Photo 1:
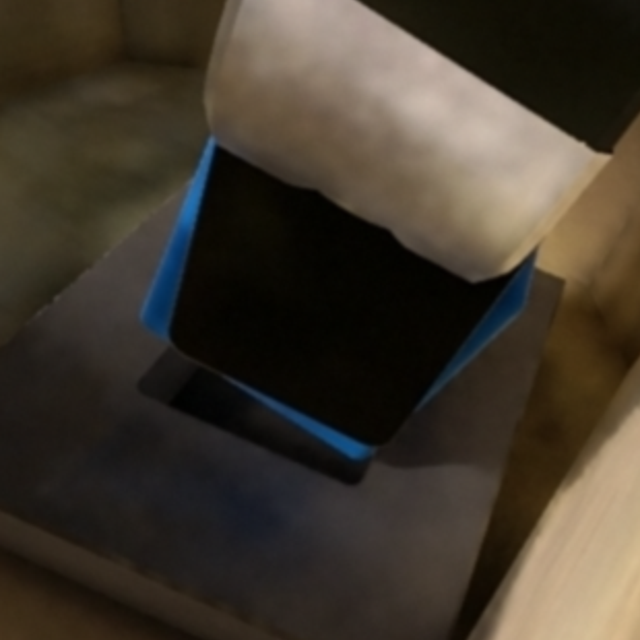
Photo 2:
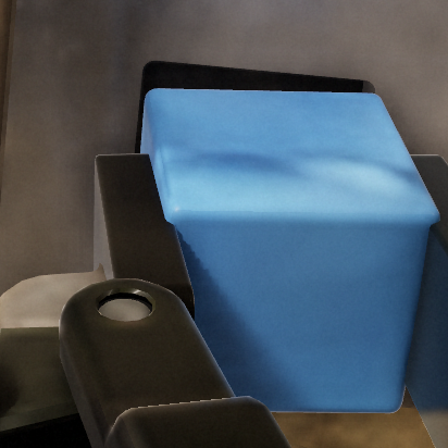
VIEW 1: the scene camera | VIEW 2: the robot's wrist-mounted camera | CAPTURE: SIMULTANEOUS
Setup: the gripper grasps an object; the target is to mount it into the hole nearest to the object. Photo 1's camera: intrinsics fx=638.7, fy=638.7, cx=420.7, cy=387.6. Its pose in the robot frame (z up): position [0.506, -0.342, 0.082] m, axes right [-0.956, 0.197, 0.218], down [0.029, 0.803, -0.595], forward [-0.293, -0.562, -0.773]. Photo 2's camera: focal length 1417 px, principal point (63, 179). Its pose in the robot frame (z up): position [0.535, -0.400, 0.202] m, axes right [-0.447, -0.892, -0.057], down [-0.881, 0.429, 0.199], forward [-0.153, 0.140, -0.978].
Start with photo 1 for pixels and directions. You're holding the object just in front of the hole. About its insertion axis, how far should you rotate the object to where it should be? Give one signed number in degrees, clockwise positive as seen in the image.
+2°
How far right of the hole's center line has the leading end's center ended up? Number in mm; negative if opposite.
-0.3
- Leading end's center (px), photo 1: (304, 320)
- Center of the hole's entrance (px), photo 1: (302, 351)
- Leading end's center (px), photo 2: (251, 184)
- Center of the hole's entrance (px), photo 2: (247, 177)
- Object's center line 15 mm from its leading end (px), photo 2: (270, 248)
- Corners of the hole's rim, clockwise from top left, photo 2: (143, 59), (376, 81), (348, 293), (122, 270)
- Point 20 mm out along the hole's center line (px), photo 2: (259, 211)
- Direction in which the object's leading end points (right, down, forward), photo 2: [-0.04, -0.50, 0.86]
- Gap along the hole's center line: 5.6 mm
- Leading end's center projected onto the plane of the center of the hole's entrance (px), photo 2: (248, 175)
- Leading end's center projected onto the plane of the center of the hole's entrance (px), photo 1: (300, 349)
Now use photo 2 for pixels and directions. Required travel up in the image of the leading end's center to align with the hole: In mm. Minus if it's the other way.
-0.3
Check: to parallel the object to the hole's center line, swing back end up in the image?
Yes
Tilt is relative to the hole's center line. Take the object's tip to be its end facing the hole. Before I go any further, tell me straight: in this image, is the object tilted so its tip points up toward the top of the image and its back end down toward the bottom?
Yes
